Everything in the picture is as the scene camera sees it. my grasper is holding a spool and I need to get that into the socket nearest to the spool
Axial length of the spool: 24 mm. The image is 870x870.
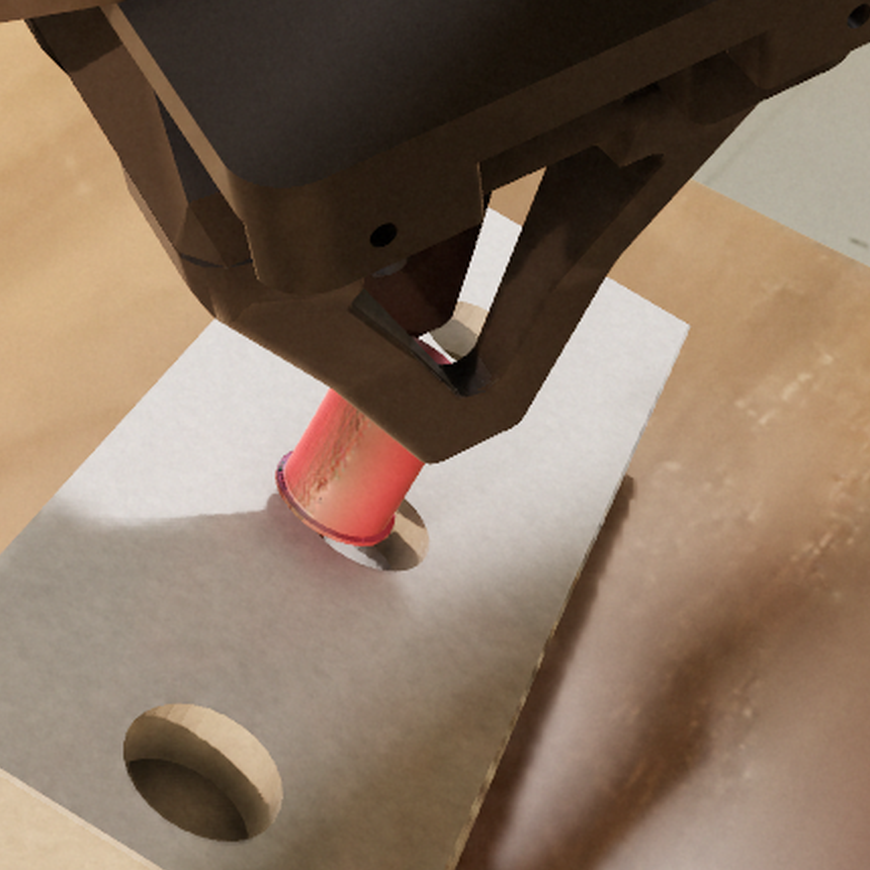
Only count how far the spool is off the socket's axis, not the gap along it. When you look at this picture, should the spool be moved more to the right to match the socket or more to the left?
right
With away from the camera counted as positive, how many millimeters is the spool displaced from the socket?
-5.6 mm
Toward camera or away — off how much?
5.6 mm toward the camera.
